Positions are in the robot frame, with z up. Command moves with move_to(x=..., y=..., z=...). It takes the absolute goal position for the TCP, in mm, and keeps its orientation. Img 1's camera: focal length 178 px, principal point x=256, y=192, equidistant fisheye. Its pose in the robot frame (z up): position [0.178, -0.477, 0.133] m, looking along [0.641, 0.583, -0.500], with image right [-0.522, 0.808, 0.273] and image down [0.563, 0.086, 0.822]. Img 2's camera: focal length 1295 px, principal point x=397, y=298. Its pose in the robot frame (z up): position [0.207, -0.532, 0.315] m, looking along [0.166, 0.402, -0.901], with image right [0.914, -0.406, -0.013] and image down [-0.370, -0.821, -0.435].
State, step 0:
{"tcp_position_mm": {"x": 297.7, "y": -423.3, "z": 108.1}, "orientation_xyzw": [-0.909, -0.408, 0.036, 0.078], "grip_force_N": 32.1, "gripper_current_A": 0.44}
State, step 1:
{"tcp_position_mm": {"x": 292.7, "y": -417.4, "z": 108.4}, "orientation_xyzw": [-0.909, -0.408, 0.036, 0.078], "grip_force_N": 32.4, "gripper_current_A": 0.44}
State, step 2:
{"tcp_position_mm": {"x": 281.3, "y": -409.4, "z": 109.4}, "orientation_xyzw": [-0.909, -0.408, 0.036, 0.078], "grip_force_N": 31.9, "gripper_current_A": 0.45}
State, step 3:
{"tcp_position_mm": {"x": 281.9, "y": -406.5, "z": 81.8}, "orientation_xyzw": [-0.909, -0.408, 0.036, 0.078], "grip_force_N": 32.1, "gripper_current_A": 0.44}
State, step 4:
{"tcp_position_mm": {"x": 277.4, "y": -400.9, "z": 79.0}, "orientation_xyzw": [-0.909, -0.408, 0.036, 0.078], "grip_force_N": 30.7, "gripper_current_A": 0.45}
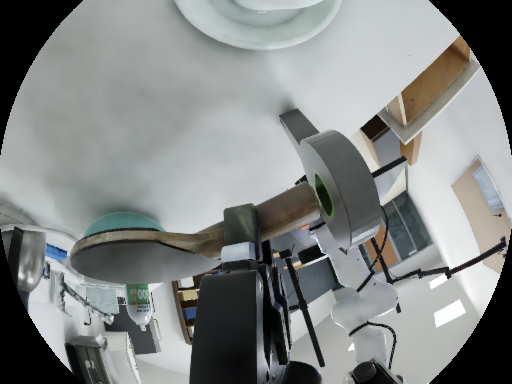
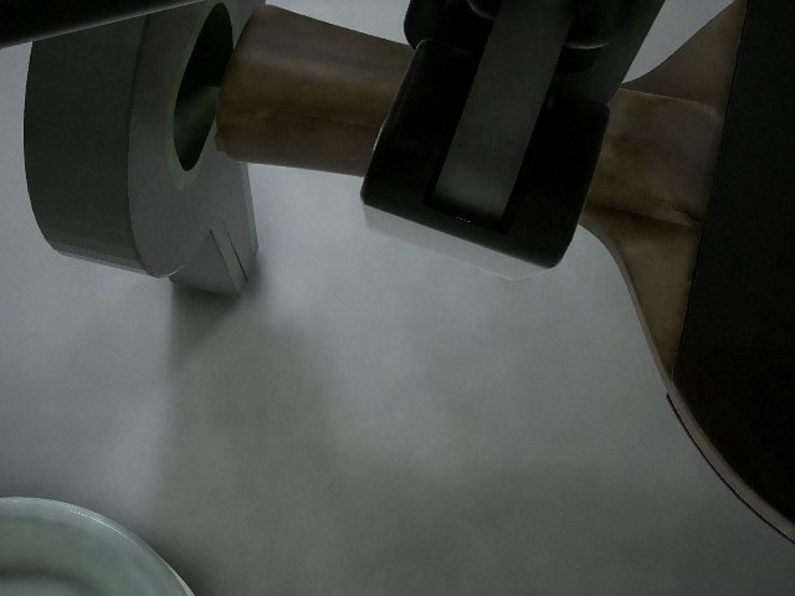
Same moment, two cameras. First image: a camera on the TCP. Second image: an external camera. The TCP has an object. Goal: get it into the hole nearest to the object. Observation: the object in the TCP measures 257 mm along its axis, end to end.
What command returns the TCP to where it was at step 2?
move_to(x=281.3, y=-409.4, z=109.4)

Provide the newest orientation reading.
[-0.909, -0.408, 0.036, 0.078]
